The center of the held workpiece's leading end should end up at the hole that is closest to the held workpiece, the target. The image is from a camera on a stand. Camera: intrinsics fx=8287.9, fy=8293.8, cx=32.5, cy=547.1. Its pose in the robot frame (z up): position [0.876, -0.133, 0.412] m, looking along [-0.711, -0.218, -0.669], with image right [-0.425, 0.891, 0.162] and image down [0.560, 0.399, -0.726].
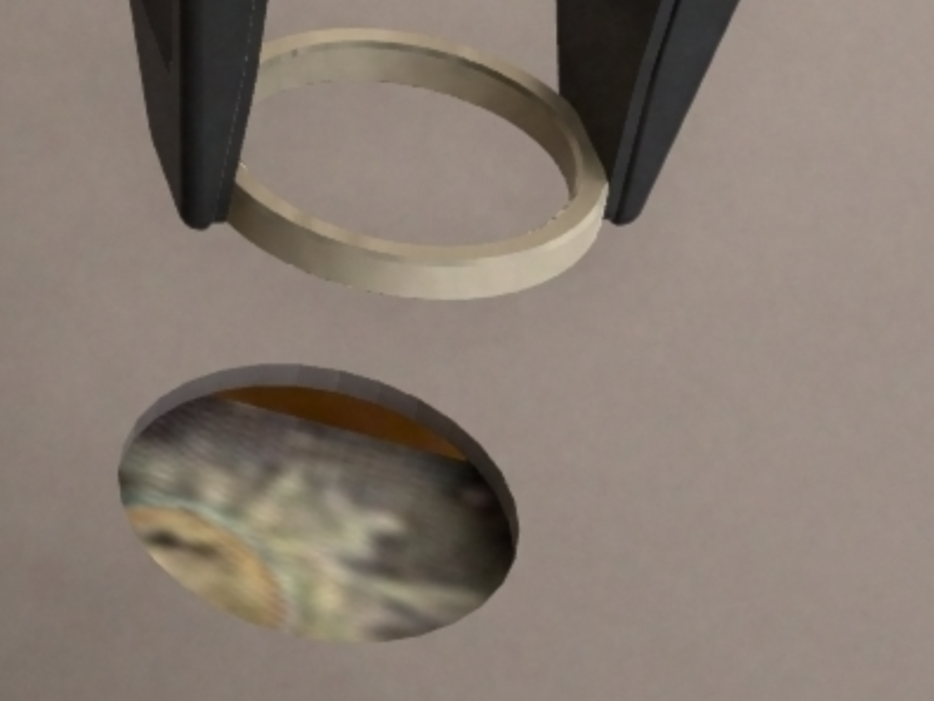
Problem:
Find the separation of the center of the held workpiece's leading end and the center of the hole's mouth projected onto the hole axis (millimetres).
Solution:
29
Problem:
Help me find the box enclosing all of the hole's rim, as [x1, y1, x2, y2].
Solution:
[119, 364, 517, 643]
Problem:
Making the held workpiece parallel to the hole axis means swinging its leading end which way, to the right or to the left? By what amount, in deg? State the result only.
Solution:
2° left
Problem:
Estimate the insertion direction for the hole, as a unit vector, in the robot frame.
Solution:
[0.00, 0.00, -1.00]
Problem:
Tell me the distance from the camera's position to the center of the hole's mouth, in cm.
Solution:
62.1 cm
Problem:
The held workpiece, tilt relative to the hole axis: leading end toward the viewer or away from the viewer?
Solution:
toward
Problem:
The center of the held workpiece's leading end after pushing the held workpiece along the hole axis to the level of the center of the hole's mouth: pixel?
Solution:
(321, 476)
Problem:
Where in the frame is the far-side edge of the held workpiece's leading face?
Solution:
(424, 72)
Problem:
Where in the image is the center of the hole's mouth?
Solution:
(319, 501)
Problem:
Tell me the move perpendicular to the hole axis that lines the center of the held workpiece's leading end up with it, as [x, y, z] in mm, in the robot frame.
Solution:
[2.6, 1.0, 0.0]
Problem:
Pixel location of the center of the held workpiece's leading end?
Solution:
(396, 180)
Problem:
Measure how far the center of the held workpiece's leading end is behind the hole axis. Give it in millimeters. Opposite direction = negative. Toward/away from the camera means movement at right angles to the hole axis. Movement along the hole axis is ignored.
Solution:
3
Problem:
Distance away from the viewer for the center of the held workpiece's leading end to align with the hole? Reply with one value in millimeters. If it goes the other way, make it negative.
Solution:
-3
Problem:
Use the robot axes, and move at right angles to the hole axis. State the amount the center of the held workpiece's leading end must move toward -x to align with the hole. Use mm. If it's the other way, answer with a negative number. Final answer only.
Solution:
-3
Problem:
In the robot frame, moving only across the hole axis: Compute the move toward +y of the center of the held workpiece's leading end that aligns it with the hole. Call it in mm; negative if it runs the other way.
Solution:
1
